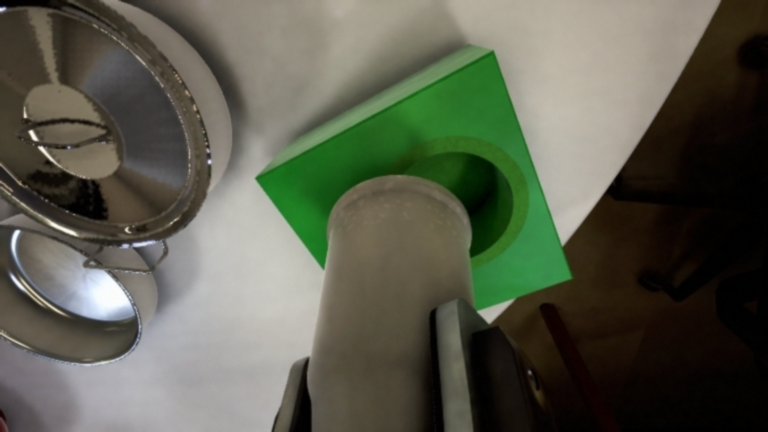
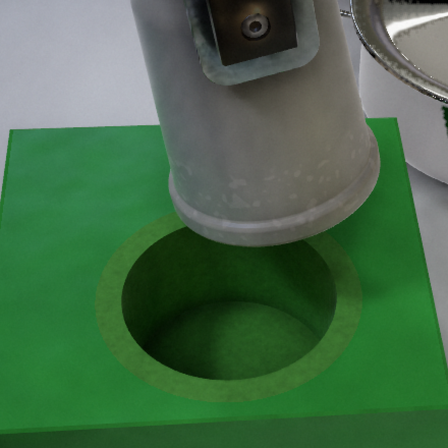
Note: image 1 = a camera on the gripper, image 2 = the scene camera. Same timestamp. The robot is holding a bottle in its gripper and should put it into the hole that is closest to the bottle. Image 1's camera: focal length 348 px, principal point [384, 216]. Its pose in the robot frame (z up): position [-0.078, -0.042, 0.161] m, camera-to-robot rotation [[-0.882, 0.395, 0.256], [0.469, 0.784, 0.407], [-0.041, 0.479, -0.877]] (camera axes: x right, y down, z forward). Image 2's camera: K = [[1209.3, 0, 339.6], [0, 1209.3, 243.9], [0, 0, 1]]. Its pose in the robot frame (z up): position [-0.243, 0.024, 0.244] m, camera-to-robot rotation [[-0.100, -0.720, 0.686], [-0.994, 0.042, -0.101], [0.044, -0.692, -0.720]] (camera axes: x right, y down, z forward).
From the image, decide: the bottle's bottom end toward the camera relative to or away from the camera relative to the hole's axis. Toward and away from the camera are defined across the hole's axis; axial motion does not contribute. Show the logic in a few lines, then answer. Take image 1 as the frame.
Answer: Image 1: leading end at [398, 231], hole at [449, 211]
Image 2: leading end at [276, 179], hole at [229, 294]
Let g be the gap along the axis, d the offset away from image 1's camera, and s the offset to the right in image 1
s ≈ -18.5 mm
In image 1 it looks 2.0 mm out along the axis: 0.48 g + 0.87 d + 0.13 s = 2.0
In image 2 it looks 24.6 mm out along the axis: 0.66 g + 0.22 d - 0.71 s = 24.6
Solving: g = 19.2 mm, d = -5.5 mm
Answer: Toward
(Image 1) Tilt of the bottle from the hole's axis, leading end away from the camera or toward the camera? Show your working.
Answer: If it were straight, the bottle would be seen about 31° from end-on
It's seen about 44° from end-on
Its back end leans 44 - 31 = 13° away from the camera, so its leading end points toward the camera
Answer: Toward
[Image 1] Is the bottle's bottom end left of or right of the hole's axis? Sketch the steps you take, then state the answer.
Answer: Leading end at [398, 231], hole at [449, 211]
Gap along the axis ≈ 19.0 mm
Pushed straight in, it lands at [398, 205]
Its miss has a component of 49.5 px left
Scale that way ≈ 2.68 px/mm
Offset = 49.5 / 2.68 = 18.5 mm
Answer: Left
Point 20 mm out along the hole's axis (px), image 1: [457, 240]
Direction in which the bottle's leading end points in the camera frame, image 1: [0.05, -0.66, 0.75]
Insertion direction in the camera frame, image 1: [0.04, -0.48, 0.88]
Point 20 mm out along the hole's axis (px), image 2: [227, 230]
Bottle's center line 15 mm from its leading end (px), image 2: [263, 123]
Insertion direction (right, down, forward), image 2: [-0.04, 0.69, 0.72]
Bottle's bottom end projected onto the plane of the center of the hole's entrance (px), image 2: [276, 240]
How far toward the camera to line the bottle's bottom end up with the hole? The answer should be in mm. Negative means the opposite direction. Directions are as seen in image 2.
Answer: +16.3
